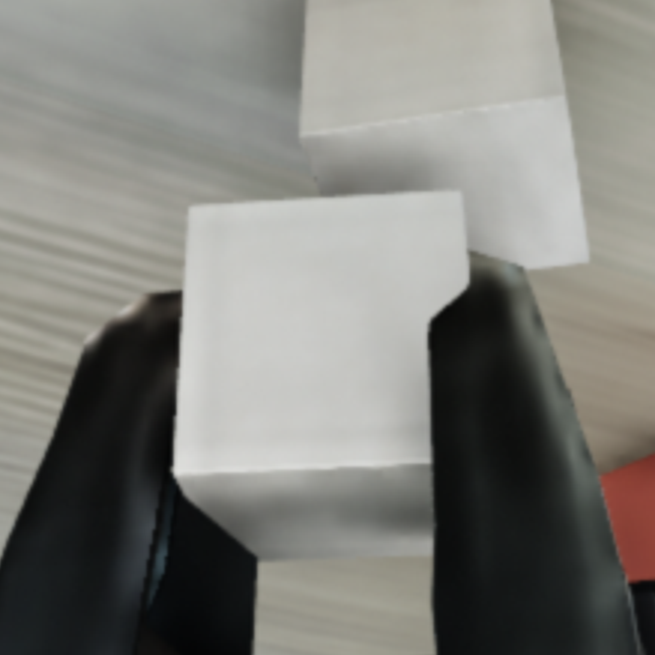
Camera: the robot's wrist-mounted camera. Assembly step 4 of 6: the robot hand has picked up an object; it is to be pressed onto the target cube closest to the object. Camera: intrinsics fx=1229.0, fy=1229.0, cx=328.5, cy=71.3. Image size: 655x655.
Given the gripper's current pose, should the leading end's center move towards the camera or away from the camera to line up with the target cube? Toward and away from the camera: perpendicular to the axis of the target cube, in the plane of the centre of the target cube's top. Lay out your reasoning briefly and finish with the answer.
Leading end at (335, 261), target cube at (451, 203)
Gap along the axis ≈ 4.5 mm
Pushed straight on, it lands at (335, 229)
Its miss has a component of 24.5 px away from the camera
Scale that way ≈ 5.61 px/mm
Offset = 24.5 / 5.61 = 4.4 mm
Final answer: Towards
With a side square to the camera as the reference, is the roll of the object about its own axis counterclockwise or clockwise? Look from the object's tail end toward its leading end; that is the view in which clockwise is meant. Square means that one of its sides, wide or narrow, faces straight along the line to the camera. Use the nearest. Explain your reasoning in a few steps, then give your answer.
Across its leading end, its midline runs from (210, 268) to (461, 254)
Square to the camera, that would run from (208, 264) to (461, 258)
So it's rolled about 4° counterclockwise
Final answer: Counterclockwise
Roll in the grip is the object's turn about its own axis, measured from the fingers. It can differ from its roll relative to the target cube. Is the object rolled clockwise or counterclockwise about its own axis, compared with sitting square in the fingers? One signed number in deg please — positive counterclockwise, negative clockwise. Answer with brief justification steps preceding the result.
Across its leading end, its midline runs from (210, 268) to (461, 254)
Square in the fingers, that would run from (217, 281) to (458, 241)
So it's rolled about 12° clockwise
Final answer: -12
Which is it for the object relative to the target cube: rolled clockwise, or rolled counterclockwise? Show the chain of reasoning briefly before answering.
Across its leading end, its midline runs from (210, 268) to (461, 254)
Matched to the target cube, that would run from (214, 277) to (460, 245)
So it's rolled about 8° clockwise
Final answer: Clockwise
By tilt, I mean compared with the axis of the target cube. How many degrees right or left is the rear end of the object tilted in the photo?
2° right.
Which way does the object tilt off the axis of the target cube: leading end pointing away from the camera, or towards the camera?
Towards
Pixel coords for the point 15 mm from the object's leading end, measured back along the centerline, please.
(338, 388)
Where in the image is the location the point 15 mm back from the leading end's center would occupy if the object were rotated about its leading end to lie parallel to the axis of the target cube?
(332, 377)
